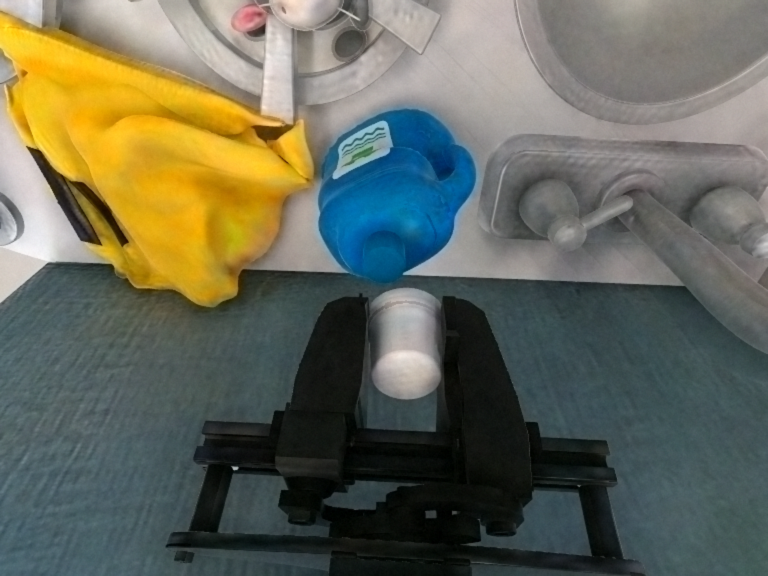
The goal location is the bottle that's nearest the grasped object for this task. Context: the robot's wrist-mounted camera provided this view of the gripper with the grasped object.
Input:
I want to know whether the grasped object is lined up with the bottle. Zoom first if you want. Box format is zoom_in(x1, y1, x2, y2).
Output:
zoom_in(300, 190, 510, 400)
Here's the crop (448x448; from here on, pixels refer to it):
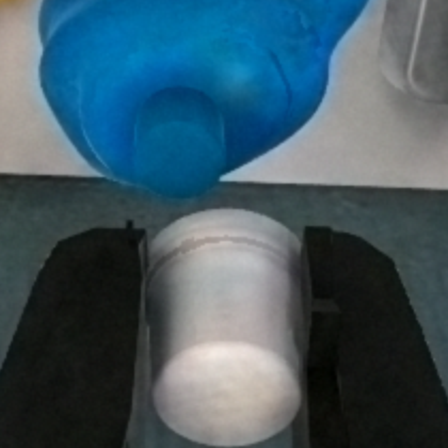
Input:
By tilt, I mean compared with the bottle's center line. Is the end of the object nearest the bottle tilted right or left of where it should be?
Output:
right
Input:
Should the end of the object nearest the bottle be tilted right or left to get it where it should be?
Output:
left
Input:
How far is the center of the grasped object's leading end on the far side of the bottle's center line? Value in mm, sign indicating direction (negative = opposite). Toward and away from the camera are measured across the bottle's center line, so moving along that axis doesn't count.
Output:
4.1
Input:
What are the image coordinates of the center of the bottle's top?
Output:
(179, 162)
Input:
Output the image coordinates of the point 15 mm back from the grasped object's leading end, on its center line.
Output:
(226, 348)
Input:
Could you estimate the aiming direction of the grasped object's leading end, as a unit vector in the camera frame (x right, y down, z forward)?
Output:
[0.03, -0.58, 0.81]
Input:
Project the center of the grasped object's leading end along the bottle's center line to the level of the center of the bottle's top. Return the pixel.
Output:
(220, 182)
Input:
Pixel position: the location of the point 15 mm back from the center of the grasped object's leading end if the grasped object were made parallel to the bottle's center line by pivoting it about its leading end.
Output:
(229, 348)
